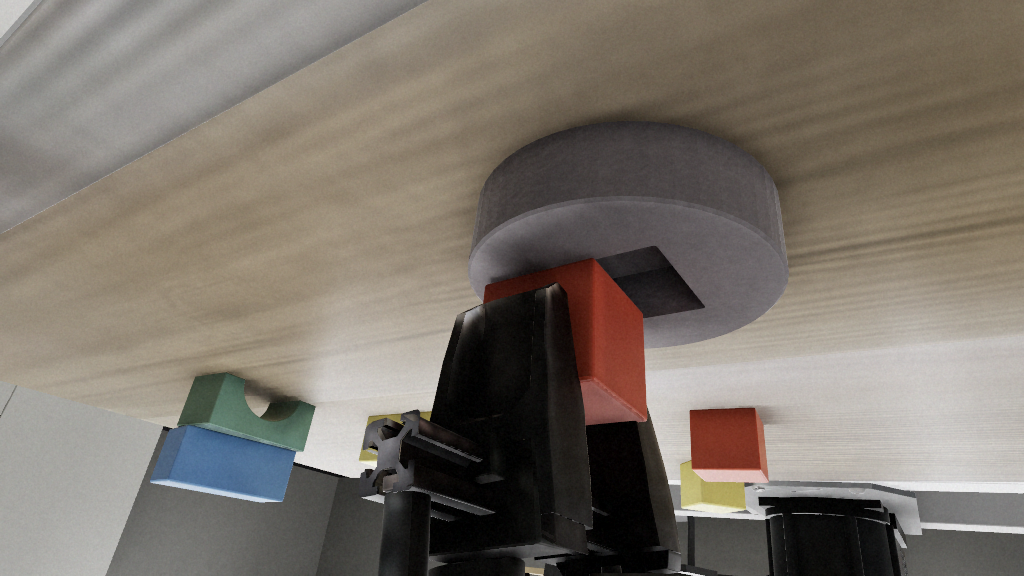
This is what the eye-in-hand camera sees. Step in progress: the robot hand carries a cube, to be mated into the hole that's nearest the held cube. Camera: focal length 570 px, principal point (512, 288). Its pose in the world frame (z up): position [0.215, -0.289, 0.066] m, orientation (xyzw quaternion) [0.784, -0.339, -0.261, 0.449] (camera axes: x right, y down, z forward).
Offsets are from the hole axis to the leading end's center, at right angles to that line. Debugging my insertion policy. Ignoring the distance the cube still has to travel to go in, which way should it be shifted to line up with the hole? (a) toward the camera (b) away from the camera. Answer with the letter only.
a
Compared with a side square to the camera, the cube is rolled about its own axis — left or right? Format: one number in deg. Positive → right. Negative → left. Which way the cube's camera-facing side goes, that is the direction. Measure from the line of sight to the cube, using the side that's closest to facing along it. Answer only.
-29
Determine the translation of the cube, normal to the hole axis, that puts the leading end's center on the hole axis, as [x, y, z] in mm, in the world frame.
[11.6, -6.4, 0.0]
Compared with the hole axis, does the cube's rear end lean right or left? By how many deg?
Right, 2°
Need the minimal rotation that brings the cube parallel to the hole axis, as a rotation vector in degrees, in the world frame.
[0, -2, 0]
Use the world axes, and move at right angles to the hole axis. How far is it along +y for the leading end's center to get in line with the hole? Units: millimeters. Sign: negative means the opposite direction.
-6.4
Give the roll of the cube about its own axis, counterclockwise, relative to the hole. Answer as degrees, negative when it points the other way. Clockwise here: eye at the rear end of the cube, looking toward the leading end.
-2
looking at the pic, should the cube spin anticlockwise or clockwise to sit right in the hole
anticlockwise
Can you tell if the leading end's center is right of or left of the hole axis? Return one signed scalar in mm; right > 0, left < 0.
-12.8
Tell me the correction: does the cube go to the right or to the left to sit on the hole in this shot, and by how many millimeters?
To the right, 12.8 millimeters
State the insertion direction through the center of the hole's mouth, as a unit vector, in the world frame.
[0.00, 0.00, -1.00]
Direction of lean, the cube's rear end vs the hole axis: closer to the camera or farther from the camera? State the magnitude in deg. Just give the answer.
Closer, 2°
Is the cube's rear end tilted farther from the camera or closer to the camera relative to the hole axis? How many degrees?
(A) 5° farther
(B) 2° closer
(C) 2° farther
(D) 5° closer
B
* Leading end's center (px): (565, 298)
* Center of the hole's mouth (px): (619, 291)
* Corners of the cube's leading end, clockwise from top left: (483, 283), (593, 255), (643, 312), (544, 331)
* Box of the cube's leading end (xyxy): [483, 255, 643, 331]
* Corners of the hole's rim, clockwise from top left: (529, 275), (655, 245), (706, 307), (592, 326)
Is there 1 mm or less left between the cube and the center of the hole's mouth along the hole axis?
Yes
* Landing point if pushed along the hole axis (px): (565, 296)
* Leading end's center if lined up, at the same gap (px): (619, 294)
